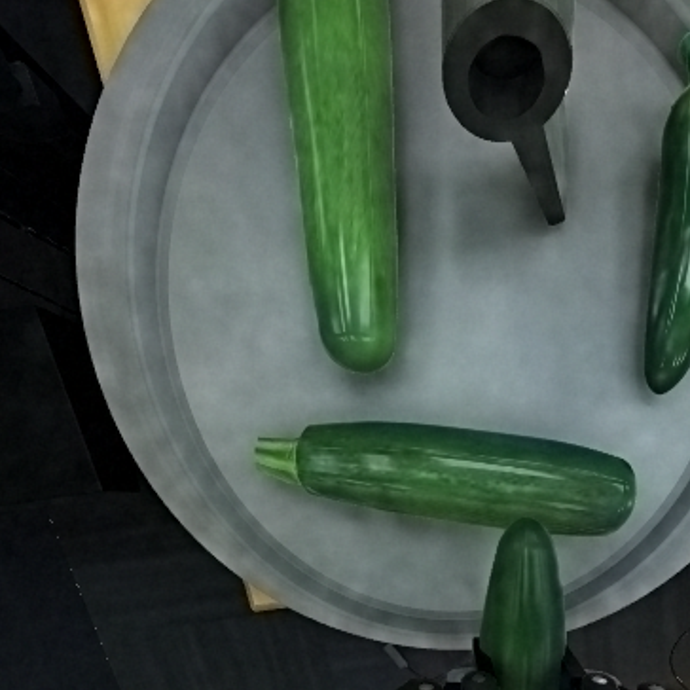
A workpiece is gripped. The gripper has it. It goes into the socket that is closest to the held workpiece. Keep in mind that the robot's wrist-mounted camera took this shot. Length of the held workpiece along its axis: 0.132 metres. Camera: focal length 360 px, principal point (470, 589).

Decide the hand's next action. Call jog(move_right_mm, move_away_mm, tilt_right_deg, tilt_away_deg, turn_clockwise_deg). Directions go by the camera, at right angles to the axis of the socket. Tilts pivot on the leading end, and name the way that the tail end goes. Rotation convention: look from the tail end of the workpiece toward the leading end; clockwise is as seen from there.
jog(-11.4, -1.8, 0, 0, 0)

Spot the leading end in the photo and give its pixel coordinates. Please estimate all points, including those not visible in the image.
(527, 516)

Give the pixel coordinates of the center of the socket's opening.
(506, 81)

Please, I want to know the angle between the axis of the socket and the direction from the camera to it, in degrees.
49 degrees

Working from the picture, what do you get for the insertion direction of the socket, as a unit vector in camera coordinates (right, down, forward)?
[0.00, -0.97, -0.24]

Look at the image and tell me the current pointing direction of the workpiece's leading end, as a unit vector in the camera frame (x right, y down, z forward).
[-0.01, -0.97, -0.25]

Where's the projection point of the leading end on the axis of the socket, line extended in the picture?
(498, 516)

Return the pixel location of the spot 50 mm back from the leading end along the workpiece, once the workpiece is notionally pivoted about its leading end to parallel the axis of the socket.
(522, 633)
